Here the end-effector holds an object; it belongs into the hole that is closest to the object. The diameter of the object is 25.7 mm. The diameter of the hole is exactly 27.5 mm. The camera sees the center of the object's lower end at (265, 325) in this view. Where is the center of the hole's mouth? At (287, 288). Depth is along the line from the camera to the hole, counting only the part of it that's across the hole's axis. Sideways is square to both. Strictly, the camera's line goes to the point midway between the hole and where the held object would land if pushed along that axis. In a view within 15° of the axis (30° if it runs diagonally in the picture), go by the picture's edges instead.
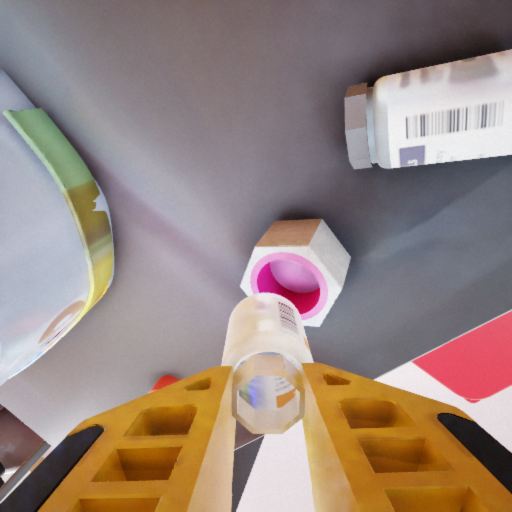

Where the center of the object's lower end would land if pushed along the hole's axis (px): (287, 282)

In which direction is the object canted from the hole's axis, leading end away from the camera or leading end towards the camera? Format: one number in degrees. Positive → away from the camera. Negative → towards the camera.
20.7

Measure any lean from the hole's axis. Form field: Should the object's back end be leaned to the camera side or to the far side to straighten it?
The back end should be leaned 20.7° to the far side.

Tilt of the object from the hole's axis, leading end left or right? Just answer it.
Left

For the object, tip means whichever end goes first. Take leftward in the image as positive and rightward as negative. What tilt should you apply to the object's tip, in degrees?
-12.9°

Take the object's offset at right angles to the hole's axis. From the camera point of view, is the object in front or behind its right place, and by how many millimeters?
In front, 2 mm

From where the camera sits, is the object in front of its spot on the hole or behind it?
in front
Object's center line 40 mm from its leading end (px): (268, 397)
